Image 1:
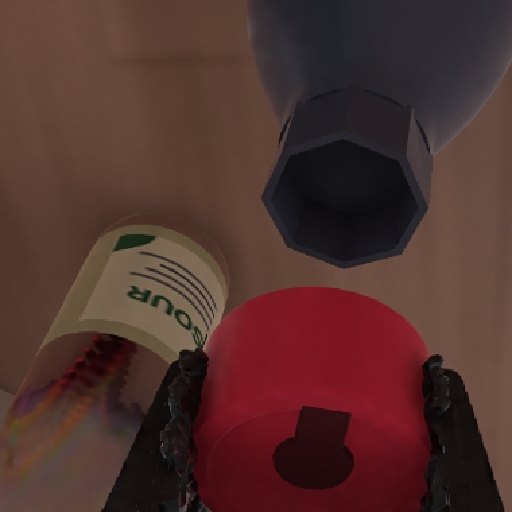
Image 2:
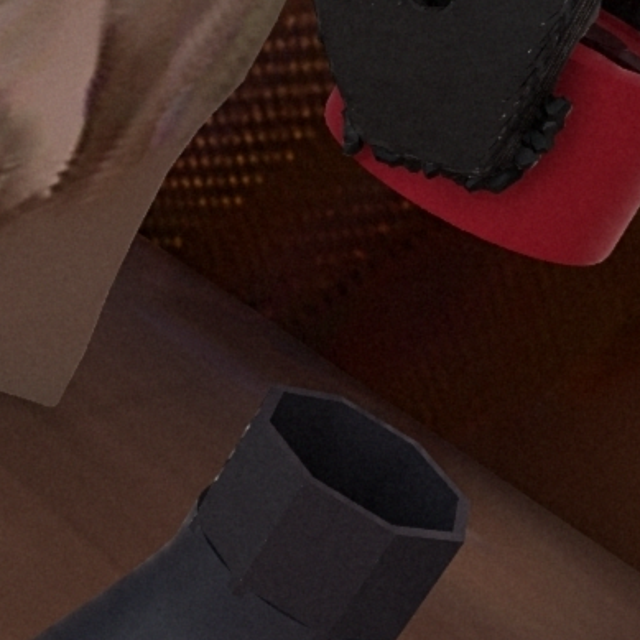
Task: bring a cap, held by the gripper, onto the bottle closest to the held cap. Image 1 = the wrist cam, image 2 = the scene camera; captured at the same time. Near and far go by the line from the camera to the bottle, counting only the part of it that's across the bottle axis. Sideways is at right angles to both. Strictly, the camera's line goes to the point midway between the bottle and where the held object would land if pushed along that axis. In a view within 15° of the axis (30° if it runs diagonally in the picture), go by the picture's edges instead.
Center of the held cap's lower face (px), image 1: (317, 370)
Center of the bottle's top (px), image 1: (343, 203)
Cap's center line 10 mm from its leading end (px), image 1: (313, 424)
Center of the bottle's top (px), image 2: (365, 459)
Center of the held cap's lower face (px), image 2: (464, 179)
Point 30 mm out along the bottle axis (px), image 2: (517, 225)
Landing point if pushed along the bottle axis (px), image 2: (315, 417)
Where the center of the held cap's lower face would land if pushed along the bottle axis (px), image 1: (342, 240)
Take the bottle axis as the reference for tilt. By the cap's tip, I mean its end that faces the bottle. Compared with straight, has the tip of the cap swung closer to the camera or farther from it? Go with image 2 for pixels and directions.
farther
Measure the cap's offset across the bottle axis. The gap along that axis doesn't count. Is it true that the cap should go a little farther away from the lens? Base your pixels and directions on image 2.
No
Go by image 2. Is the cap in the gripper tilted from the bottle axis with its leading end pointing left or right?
Right
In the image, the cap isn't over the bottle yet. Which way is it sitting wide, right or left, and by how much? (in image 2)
Left, 6.8 mm
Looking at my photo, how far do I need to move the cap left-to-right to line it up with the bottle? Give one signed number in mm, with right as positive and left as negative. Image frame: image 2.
+6.8 mm
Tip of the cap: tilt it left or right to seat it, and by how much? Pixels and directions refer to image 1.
Right by 5°
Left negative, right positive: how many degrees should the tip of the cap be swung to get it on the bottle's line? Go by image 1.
5°
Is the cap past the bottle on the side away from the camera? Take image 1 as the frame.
Yes
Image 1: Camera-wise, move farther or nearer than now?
Nearer
